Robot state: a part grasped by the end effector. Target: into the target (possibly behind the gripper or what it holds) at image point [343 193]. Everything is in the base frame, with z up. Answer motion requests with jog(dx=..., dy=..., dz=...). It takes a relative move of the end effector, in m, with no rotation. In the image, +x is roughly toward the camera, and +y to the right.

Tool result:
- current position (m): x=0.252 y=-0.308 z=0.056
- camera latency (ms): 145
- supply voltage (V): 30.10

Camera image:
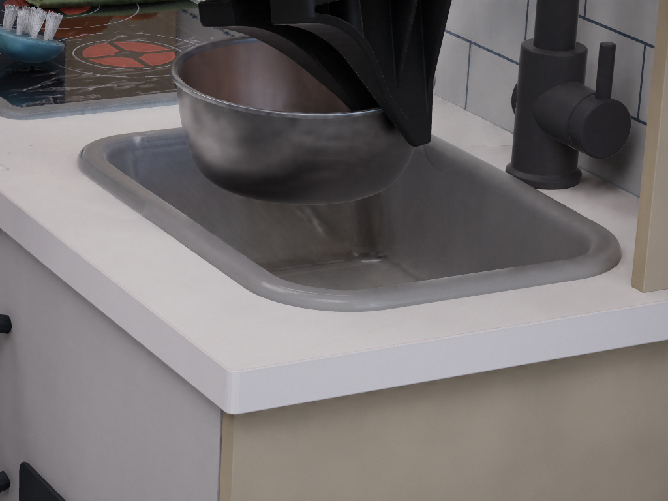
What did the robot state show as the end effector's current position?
x=0.252 y=-0.308 z=0.056
